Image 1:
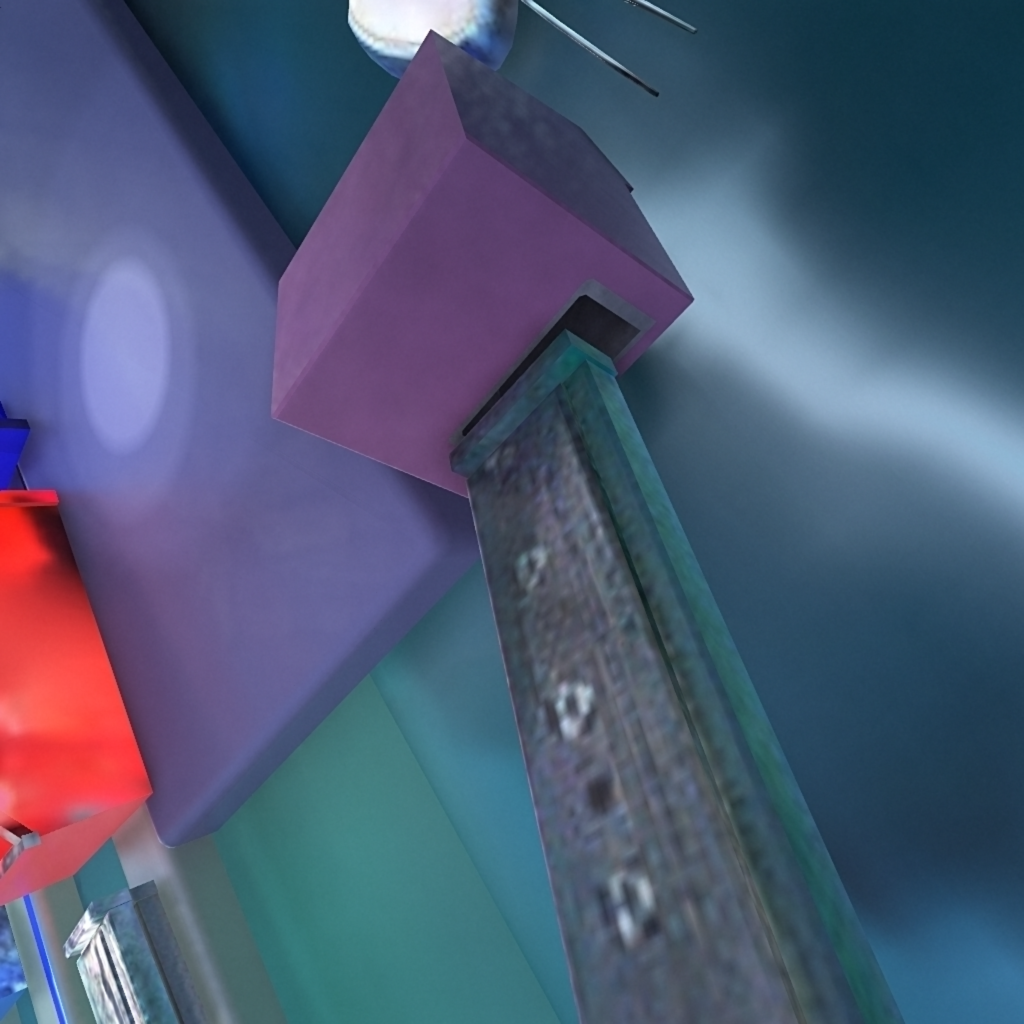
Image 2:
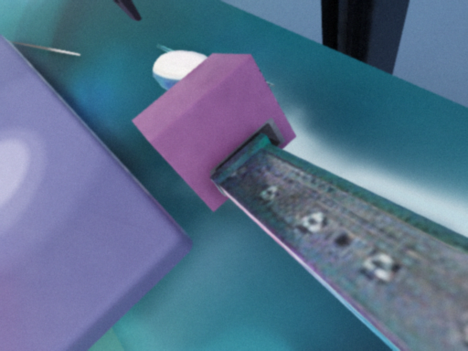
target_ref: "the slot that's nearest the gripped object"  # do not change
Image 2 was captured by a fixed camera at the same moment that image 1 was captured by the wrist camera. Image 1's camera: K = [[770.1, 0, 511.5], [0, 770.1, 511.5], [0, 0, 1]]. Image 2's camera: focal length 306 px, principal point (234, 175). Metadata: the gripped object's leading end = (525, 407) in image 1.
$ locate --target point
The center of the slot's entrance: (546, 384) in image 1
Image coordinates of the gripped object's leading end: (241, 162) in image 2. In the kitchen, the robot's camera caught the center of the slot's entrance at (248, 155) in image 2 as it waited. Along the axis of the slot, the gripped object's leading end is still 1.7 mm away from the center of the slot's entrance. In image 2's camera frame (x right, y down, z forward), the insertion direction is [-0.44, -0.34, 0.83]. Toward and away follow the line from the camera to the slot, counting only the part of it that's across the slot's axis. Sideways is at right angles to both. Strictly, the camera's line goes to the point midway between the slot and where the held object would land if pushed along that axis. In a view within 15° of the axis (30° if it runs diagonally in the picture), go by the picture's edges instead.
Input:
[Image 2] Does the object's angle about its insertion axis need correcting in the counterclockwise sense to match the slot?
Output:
Yes.
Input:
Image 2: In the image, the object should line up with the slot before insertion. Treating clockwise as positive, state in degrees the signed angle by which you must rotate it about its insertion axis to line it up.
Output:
-1.7°
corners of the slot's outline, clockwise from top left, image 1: (582, 292), (640, 330), (516, 460), (459, 433)
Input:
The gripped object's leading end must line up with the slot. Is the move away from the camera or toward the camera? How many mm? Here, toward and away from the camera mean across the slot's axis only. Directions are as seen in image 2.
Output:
away, 3.2 mm
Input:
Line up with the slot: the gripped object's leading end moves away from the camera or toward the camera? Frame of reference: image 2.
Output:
away
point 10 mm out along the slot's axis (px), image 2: (257, 160)
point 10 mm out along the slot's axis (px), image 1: (556, 413)
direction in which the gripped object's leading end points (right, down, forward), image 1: [-0.19, -0.73, 0.66]
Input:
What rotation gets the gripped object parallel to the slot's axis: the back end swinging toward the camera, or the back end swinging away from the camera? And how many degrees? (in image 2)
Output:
toward, 1.0°
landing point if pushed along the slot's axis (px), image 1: (524, 402)
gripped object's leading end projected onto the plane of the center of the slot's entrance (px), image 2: (239, 161)
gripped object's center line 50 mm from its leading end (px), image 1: (582, 589)
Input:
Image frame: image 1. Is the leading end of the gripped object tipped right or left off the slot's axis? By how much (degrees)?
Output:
left, 0.9°
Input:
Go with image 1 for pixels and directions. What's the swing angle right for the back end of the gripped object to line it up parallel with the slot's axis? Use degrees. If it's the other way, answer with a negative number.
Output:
-0.9
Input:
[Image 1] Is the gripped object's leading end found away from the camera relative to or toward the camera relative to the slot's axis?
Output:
away
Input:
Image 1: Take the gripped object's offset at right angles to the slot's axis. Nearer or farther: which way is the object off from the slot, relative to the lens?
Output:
Farther
